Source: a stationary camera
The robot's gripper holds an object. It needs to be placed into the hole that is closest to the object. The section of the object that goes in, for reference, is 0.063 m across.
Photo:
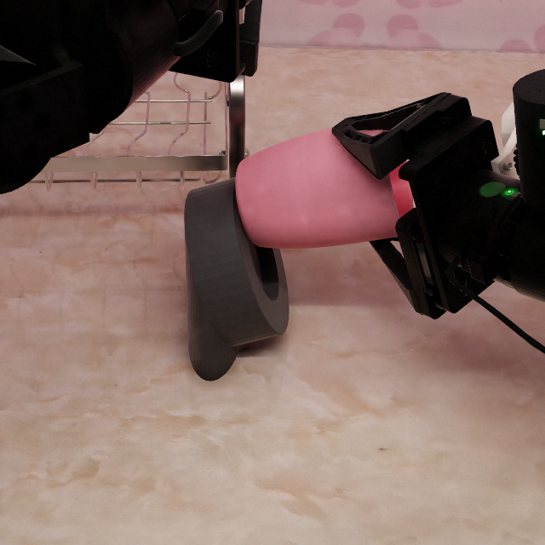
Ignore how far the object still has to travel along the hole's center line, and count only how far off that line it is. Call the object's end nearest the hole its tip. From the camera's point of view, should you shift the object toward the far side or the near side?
The far side

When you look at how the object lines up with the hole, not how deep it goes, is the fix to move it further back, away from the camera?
Yes

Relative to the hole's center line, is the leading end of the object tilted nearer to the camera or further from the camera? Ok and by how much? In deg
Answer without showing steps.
Further, 2.6°

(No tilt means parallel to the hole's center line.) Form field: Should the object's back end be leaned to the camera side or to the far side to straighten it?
The back end should be leaned 2.6° to the far side.
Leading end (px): (248, 204)
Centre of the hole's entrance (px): (262, 254)
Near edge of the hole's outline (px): (251, 258)
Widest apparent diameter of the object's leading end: 85 px
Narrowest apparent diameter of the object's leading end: 24 px
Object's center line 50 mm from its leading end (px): (321, 189)
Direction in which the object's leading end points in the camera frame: [-0.95, 0.17, 0.27]
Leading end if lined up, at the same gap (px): (267, 253)
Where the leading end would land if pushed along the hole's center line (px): (243, 205)
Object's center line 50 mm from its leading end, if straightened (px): (320, 184)
